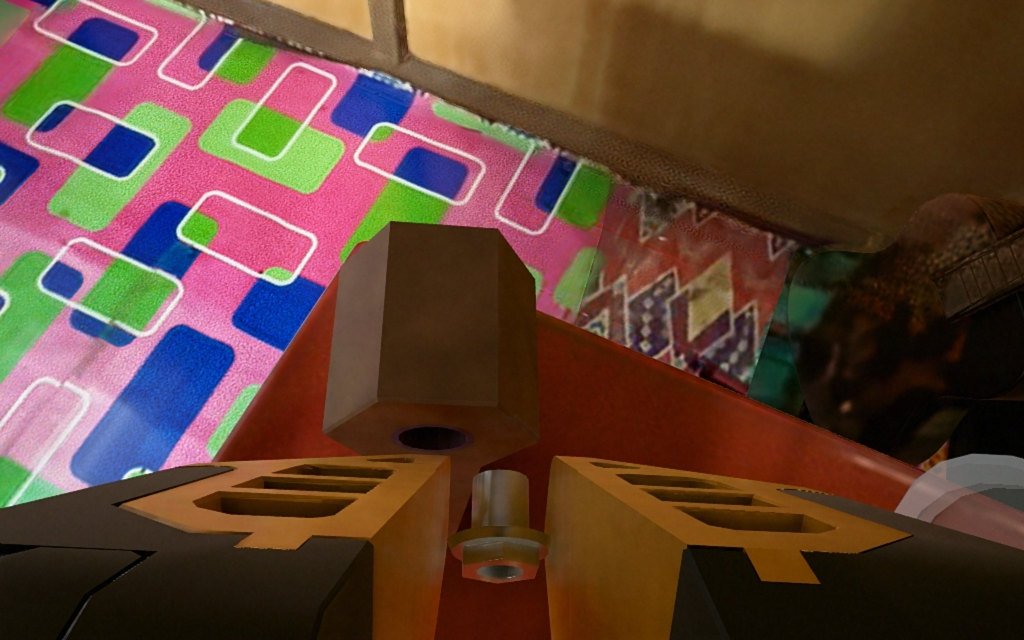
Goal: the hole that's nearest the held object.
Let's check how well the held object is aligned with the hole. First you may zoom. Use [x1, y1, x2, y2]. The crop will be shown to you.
[310, 260, 690, 640]
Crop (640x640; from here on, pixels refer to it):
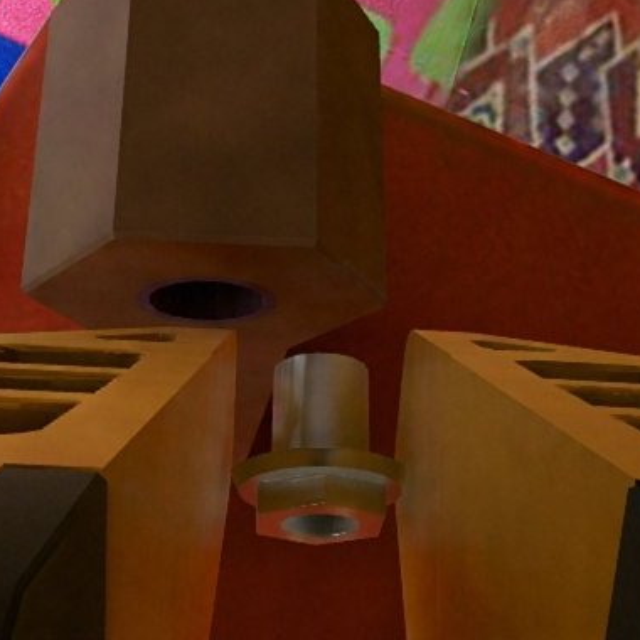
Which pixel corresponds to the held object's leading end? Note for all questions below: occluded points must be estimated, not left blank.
[320, 371]
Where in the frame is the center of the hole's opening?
[206, 301]
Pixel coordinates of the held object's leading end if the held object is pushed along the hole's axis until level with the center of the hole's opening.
[320, 302]
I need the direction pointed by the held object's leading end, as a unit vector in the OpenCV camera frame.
[0.00, -0.84, 0.55]
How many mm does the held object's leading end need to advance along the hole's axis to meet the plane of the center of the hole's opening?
6 mm
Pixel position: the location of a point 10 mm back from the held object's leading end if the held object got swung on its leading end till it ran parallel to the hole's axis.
[321, 491]
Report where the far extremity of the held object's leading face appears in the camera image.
[318, 388]
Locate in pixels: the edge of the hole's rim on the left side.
[148, 300]
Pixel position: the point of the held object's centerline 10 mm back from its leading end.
[320, 488]
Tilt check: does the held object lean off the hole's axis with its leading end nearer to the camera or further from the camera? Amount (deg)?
5° further
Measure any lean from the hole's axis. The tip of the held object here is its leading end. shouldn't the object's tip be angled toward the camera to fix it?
yes
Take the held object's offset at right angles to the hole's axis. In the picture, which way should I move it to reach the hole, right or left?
left
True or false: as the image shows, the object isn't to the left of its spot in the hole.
True
